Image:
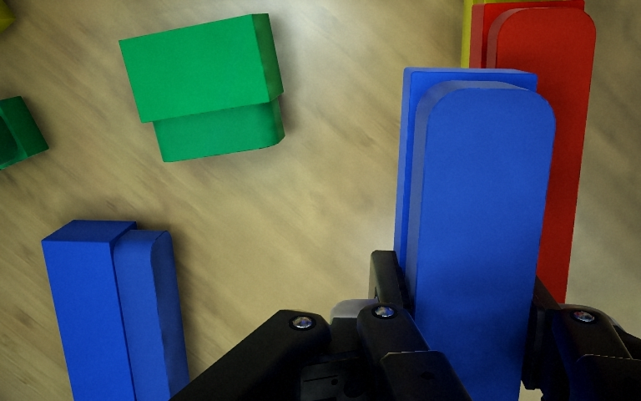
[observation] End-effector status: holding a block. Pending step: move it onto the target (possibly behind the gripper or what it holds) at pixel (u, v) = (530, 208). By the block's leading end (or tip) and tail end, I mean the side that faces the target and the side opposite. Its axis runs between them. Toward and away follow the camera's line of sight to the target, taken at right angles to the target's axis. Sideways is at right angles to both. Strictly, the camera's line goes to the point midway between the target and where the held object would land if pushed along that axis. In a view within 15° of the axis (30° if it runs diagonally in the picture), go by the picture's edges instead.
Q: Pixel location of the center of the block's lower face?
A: (442, 277)
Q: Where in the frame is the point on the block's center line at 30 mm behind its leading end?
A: (461, 325)
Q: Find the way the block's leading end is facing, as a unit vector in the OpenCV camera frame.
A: [0.04, -0.29, 0.96]
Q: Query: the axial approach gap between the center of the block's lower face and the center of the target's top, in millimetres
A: 18 mm
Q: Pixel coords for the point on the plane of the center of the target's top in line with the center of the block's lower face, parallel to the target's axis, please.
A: (439, 253)
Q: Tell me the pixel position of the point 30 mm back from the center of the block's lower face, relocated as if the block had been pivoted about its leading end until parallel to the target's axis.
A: (448, 328)
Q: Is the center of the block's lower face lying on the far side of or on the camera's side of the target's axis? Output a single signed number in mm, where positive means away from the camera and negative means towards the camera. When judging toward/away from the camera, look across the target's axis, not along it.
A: 6
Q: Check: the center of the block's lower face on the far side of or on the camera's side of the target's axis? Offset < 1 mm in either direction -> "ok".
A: Far side
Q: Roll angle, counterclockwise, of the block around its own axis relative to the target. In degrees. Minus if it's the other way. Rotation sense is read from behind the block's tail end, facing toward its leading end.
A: -2.8
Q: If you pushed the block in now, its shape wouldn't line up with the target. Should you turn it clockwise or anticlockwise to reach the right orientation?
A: Turn it anticlockwise.
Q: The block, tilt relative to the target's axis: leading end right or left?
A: Left
